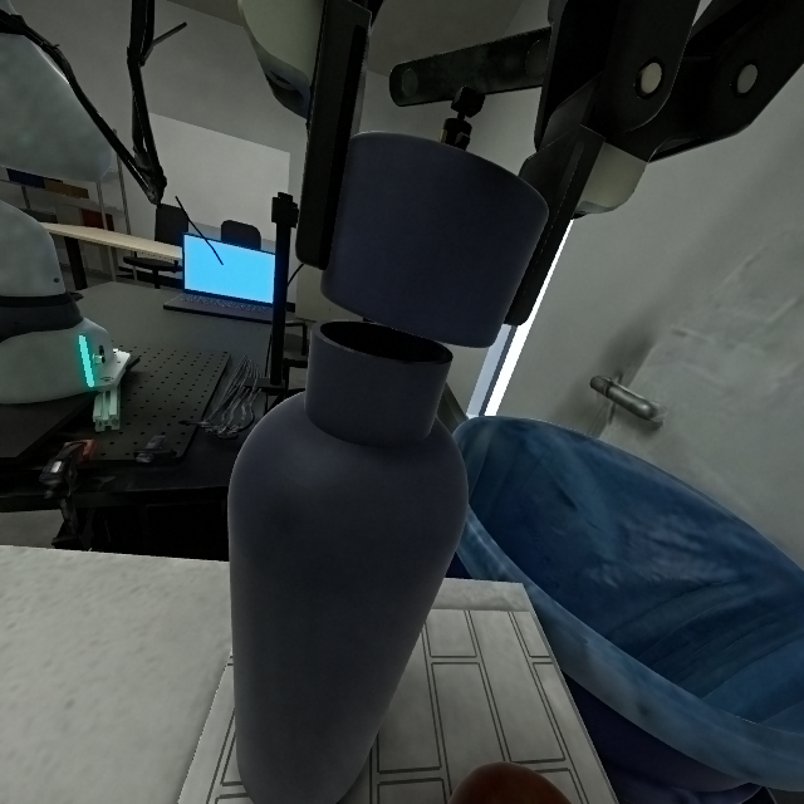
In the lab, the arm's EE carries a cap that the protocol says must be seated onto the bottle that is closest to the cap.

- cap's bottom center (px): (408, 316)
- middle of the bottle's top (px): (384, 338)
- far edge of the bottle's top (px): (389, 325)
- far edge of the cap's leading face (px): (408, 306)
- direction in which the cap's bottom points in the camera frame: [-0.28, 0.87, 0.40]
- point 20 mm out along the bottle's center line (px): (401, 254)
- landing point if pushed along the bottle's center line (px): (401, 345)
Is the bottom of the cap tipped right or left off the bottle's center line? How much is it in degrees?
4° left
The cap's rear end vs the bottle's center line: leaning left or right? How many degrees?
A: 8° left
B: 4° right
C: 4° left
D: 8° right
B
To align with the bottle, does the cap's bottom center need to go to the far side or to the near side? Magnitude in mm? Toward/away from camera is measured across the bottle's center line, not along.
2.5 mm to the far side
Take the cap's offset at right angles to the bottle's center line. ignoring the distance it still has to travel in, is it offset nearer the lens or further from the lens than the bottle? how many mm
nearer the lens, 2.5 mm
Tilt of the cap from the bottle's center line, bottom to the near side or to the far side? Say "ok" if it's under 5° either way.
ok
